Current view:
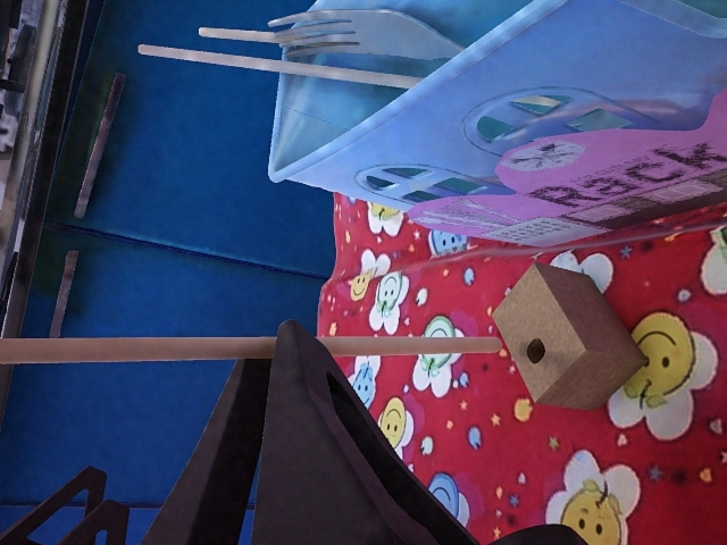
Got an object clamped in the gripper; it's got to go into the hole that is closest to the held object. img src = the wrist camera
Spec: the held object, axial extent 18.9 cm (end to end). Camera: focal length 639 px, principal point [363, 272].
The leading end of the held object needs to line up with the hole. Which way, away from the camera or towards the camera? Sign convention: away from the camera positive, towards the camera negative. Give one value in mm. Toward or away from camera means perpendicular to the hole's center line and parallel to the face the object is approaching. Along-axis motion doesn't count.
-7
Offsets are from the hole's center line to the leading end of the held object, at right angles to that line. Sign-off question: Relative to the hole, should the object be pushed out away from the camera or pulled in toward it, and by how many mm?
In toward the camera, 7 mm
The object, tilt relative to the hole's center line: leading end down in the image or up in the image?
up
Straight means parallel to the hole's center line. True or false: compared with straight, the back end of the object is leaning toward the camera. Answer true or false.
true
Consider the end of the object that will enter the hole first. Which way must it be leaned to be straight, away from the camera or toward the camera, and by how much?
Toward the camera, 22°
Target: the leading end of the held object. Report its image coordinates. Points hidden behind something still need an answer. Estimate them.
[496, 344]
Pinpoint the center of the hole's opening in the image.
[535, 350]
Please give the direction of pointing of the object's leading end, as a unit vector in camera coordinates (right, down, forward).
[0.65, 0.08, 0.75]
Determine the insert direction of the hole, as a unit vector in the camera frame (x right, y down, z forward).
[0.88, 0.18, 0.45]
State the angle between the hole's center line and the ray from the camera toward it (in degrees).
47°
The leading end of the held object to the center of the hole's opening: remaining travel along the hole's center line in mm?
11 mm
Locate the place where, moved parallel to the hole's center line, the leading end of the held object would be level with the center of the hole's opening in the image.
[522, 349]
